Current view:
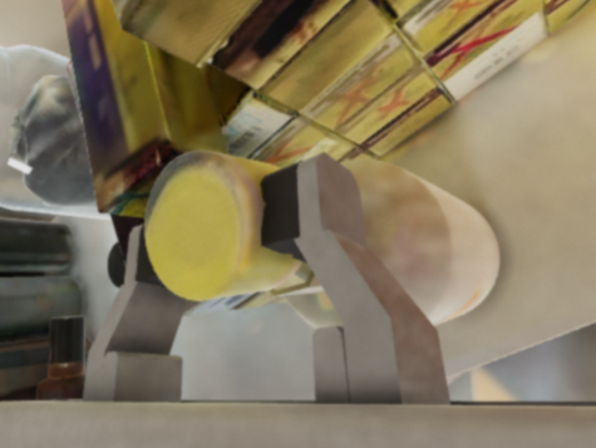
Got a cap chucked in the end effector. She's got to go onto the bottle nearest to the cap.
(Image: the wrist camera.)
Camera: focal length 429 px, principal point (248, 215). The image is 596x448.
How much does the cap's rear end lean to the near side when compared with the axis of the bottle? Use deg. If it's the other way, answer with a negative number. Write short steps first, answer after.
If it were straight, the cap would be seen about 38° from end-on
It's seen about 37° from end-on
Its rear end leans 38 - 37 = 1° to the near side, so its leading end points to the far side
So: +1
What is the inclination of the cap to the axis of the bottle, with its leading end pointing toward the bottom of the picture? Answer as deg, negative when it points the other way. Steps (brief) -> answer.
Leading end at (257, 226)
20 mm back along its center line: (204, 225)
If it were straight, that would be at (204, 220)
The difference has a component of 5.1 px toward the bottom of the picture
At about 4.35 px/mm, that's 5.1 / 4.35 = 1.2 mm
Its rear end leans asin(1.2 / 20) = 3° that way, so its leading end points toward the top of the picture
So: -3
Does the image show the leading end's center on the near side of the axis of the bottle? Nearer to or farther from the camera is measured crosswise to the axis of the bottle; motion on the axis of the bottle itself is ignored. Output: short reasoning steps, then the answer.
Leading end at (257, 226), bottle at (280, 244)
Gap along the axis ≈ 7.2 mm
Pushed straight on, it lands at (273, 228)
Its miss has a component of 9.4 px to the far side
Scale that way ≈ 2.97 px/mm
Offset = 9.4 / 2.97 = 3.2 mm
So: No
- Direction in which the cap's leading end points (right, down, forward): [0.62, 0.04, 0.78]
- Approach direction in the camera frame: [0.62, 0.10, 0.78]
